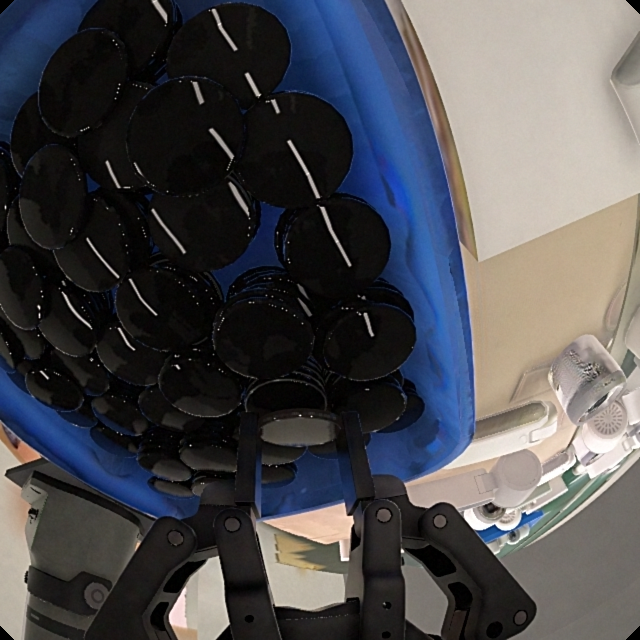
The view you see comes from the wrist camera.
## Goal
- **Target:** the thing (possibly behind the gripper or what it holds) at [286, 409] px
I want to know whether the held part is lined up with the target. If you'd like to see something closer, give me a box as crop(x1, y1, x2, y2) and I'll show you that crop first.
crop(250, 350, 410, 510)
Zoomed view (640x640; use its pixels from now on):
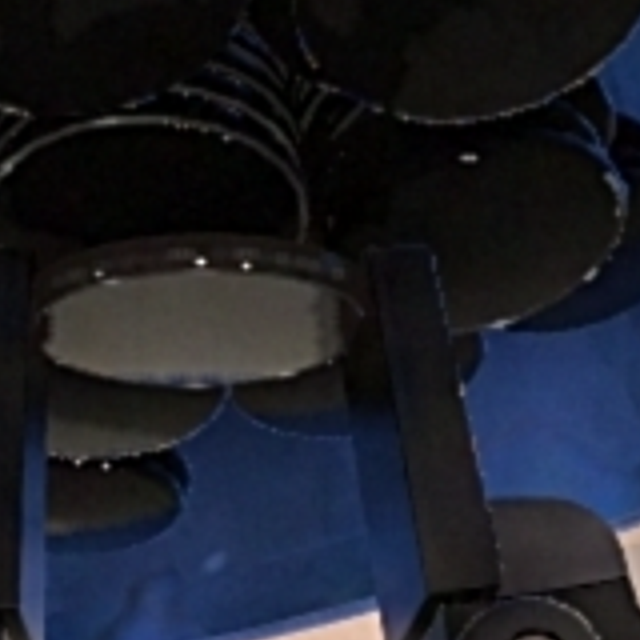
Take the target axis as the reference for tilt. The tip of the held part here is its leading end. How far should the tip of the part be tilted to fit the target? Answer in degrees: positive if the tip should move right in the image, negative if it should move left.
-2°
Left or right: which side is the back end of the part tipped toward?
Left
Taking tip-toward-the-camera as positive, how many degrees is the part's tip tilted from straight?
13 degrees
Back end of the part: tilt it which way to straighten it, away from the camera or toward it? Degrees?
Toward the camera, 13°
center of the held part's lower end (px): (198, 306)
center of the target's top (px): (144, 238)
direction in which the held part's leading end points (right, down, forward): [-0.06, -0.75, 0.66]
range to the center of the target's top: 13.4 cm
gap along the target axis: 1.0 cm
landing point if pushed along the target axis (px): (193, 234)
